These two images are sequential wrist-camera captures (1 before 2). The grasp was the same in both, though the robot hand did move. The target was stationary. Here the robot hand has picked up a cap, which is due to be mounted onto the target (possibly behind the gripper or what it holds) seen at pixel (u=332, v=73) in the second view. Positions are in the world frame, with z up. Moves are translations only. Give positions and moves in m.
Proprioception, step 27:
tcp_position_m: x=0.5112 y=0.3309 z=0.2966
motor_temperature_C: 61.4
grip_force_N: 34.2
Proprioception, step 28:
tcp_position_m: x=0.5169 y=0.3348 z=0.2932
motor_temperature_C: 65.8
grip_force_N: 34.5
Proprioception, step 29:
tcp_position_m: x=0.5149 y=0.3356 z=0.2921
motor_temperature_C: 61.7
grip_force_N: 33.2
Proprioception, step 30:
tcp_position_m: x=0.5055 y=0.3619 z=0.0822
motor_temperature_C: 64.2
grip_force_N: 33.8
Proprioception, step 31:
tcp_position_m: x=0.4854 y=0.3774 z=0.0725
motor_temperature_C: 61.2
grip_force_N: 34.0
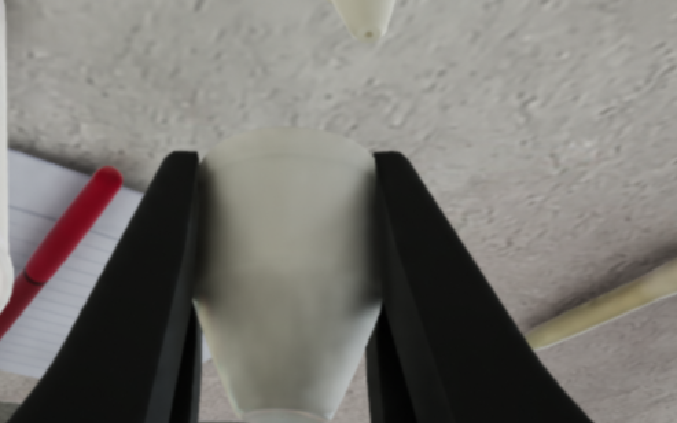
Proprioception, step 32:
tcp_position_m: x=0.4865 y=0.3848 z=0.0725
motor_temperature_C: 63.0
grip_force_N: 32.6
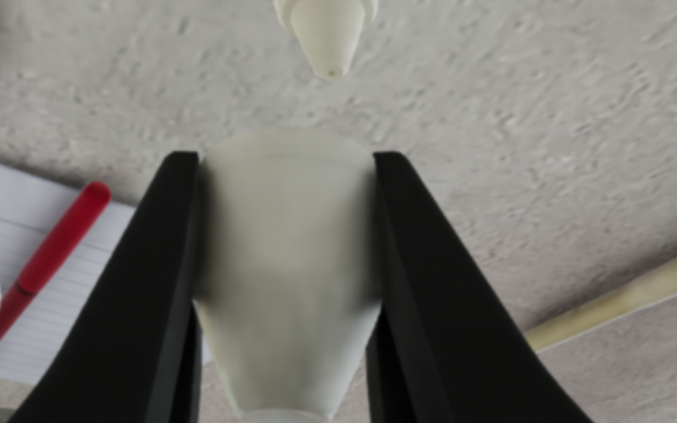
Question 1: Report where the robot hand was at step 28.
x=0.5169 y=0.3348 z=0.2932
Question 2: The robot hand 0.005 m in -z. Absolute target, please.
x=0.4865 y=0.3848 z=0.0675
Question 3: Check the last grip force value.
32.6 N
